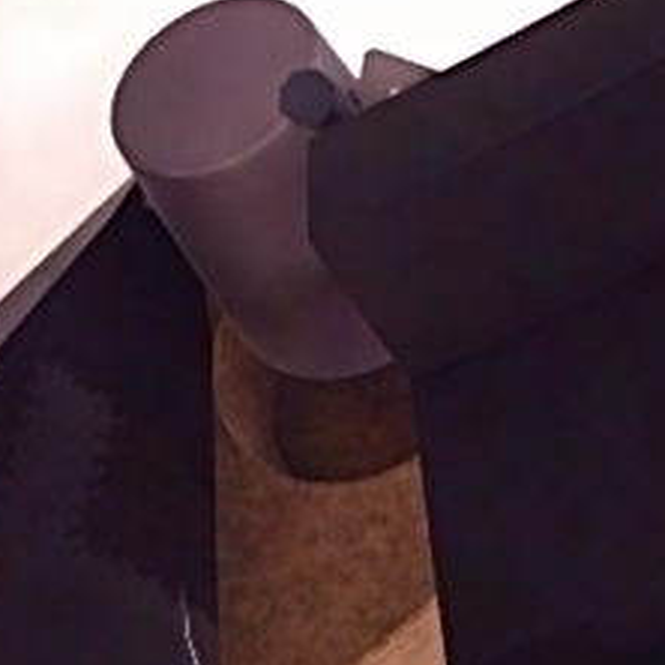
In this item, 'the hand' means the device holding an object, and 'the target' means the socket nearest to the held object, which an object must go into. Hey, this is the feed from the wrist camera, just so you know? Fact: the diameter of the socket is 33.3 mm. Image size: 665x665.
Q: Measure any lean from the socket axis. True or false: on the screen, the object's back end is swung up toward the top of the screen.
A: True
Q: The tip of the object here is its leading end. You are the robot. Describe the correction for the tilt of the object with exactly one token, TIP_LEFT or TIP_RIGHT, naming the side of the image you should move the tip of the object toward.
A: TIP_LEFT
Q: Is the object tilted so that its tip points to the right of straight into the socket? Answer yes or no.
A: yes
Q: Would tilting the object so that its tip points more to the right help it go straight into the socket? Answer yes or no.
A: no
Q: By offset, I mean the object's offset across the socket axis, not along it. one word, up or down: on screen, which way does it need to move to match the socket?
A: down
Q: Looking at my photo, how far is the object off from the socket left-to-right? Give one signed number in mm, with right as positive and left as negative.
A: +2.9 mm
